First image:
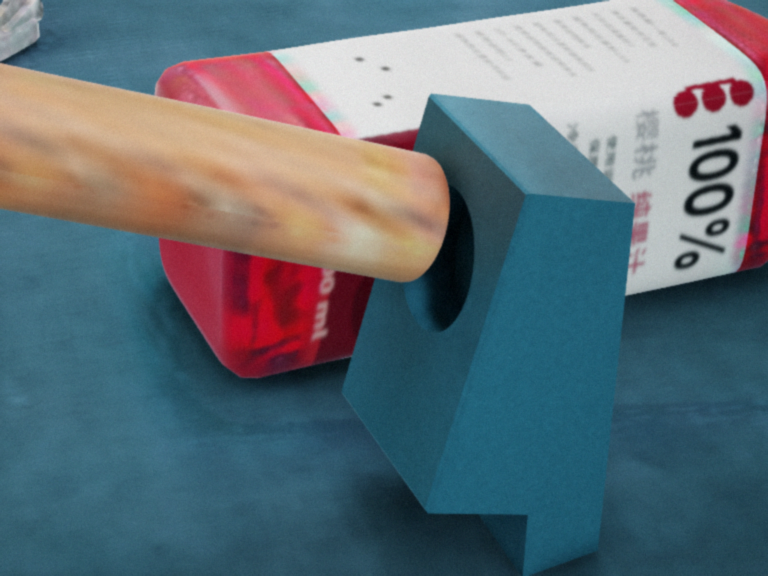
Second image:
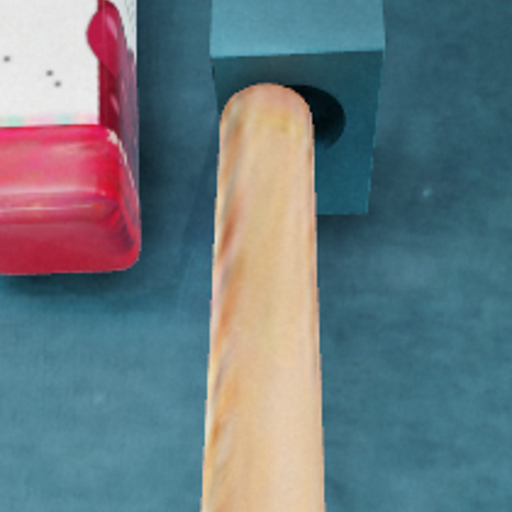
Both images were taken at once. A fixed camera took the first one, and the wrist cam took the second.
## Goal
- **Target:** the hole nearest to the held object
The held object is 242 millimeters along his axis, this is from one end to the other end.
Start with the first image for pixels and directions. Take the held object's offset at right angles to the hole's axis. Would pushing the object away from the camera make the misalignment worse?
Yes
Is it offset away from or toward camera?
Away
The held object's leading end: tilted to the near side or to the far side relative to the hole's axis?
Far side
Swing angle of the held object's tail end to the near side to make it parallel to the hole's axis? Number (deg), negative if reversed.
-3
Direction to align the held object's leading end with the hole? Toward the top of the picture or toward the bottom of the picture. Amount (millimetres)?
Down, 7 mm
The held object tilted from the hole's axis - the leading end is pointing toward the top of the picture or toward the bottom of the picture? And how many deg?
Down, 6°
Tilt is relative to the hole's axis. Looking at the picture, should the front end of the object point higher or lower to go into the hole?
higher
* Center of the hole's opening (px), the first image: (436, 258)
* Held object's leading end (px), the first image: (417, 219)
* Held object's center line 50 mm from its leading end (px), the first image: (190, 174)
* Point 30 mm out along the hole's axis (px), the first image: (298, 248)
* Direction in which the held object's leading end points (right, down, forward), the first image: [0.85, 0.15, 0.50]
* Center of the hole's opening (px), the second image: (294, 123)
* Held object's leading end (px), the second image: (266, 119)
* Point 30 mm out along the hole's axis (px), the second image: (295, 207)
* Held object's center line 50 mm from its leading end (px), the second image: (265, 254)
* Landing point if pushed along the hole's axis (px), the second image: (266, 114)
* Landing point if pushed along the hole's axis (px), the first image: (426, 220)
